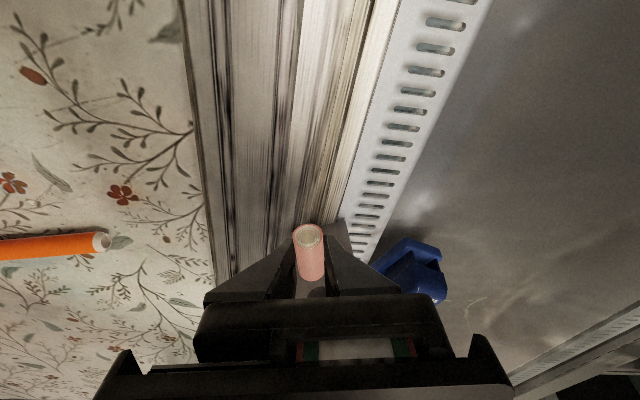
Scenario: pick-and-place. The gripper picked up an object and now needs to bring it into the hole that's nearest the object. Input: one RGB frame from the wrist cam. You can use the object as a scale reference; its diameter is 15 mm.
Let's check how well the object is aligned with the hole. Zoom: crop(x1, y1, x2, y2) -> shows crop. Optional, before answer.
crop(250, 200, 380, 330)
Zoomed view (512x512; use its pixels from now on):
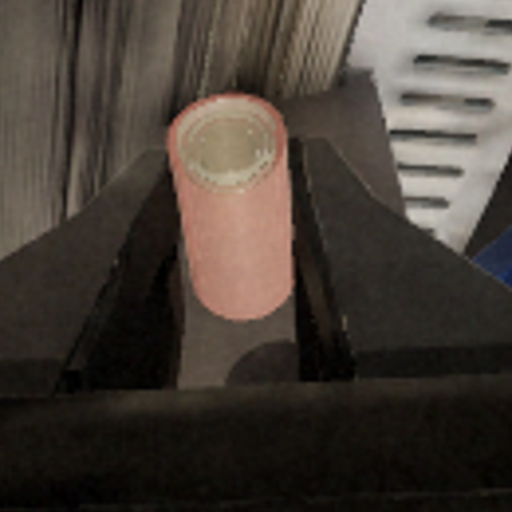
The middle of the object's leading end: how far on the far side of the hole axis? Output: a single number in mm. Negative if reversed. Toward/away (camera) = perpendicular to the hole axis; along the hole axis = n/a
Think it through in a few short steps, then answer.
Leading end at (243, 272), hole at (278, 391)
Gap along the axis ≈ 22.9 mm
Pushed straight in, it lands at (272, 349)
Its miss has a component of 40.8 px further from the camera
Scale that way ≈ 5.82 px/mm
Offset = 40.8 / 5.82 = 7.0 mm
=> 7.0
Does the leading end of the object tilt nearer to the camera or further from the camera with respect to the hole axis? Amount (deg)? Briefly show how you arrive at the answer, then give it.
If it were straight, the object would be seen about 34° from end-on
It's seen about 27° from end-on
Its rear end leans 34 - 27 = 7° nearer to the camera, so its leading end points further from the camera
=> Further, 7°
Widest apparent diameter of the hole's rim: 113 px
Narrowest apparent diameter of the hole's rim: 101 px
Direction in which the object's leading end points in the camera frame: [0.04, 0.63, 0.78]
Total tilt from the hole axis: 9°
